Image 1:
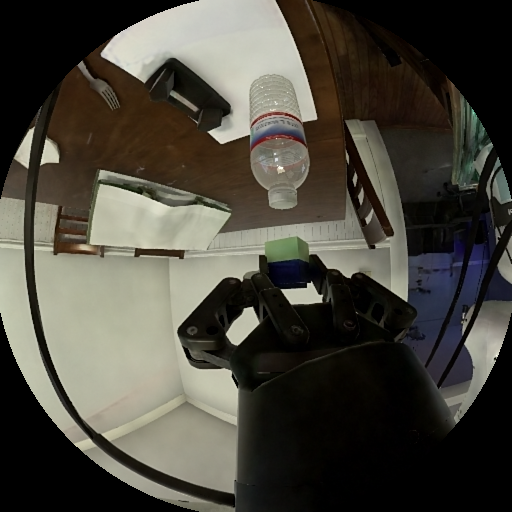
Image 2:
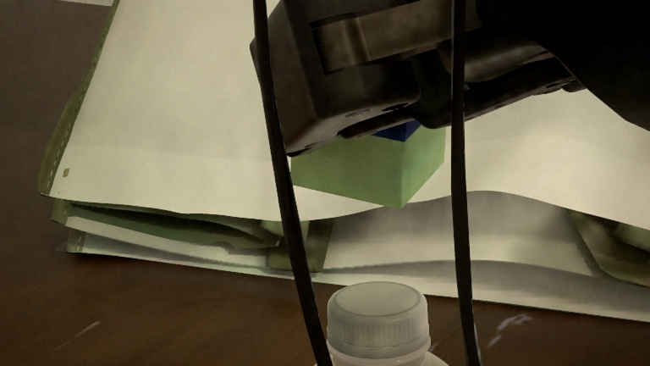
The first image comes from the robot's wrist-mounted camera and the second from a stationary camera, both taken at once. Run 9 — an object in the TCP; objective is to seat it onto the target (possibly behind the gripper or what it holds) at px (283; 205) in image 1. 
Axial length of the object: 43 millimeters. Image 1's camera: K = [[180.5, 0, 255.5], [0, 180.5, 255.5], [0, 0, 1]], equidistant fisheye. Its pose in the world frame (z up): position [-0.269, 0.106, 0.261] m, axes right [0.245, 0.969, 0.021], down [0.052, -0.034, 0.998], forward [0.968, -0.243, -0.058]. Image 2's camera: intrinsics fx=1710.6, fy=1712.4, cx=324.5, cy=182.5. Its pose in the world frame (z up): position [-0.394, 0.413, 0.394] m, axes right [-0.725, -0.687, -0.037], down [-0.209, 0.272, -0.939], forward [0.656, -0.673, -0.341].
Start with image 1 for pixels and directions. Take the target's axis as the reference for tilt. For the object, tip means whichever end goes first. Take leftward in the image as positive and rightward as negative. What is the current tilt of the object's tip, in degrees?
2°
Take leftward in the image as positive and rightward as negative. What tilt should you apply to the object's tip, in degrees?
-2°
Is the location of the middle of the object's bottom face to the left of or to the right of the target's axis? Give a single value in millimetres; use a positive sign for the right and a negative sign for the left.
2.1
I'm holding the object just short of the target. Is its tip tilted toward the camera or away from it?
Away from the camera.
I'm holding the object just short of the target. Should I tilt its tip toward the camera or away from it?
Toward the camera.
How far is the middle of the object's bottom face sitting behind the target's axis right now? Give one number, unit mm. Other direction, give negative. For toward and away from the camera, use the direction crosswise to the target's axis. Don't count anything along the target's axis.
-0.3
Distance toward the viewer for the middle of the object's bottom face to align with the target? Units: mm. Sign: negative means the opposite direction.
-0.3
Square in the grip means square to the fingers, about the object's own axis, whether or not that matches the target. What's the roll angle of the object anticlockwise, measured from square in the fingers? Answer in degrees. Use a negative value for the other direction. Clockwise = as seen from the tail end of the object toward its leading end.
33
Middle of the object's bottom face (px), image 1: [287, 242]
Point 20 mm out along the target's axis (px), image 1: [284, 224]
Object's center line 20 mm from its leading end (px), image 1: [288, 263]
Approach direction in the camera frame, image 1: [-0.02, -1.00, 0.06]
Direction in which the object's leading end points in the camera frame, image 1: [-0.03, -0.98, 0.19]
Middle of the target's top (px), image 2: [377, 298]
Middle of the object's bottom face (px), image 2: [368, 173]
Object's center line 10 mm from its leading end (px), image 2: [369, 140]
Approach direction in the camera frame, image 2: [0.04, 0.94, 0.34]
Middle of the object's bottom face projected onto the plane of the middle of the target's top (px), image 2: [372, 301]
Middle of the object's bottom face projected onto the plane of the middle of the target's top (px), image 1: [285, 205]
